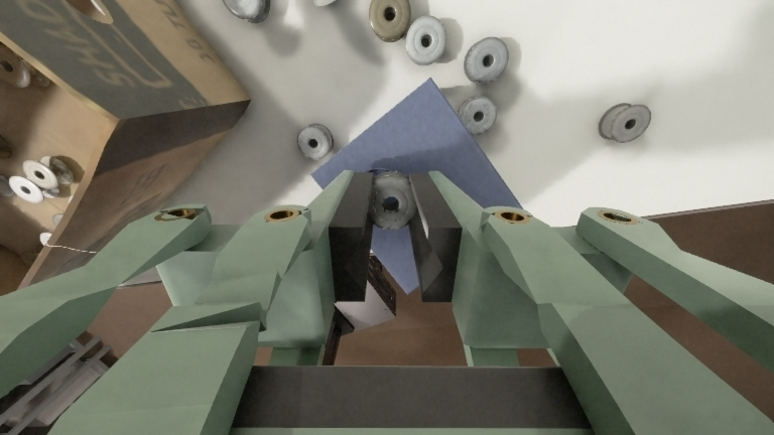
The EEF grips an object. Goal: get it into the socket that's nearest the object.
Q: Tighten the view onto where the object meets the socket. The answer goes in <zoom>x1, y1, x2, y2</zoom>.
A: <zoom>310, 120, 470, 280</zoom>
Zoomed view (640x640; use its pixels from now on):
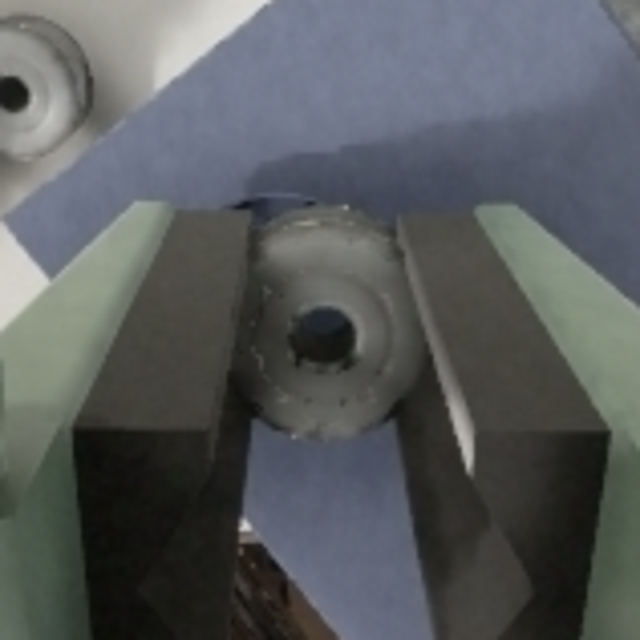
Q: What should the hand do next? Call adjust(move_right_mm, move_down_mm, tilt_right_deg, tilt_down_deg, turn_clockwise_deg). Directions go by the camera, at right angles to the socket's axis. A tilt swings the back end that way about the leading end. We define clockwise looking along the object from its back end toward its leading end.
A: adjust(-5.0, 0.2, 1, -12, 0)
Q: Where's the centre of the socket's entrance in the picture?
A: (277, 306)
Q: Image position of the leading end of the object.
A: (323, 306)
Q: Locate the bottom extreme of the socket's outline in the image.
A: (278, 417)
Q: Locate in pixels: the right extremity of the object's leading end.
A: (426, 306)
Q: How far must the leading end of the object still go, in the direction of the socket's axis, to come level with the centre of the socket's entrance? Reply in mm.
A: Can't tell exactly from nearly end-on: about 0 to 11 mm. A side view would settle it.
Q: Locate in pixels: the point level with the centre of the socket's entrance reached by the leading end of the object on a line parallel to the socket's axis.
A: (322, 304)
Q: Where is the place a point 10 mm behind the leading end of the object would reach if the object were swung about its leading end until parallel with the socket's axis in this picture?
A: (326, 312)
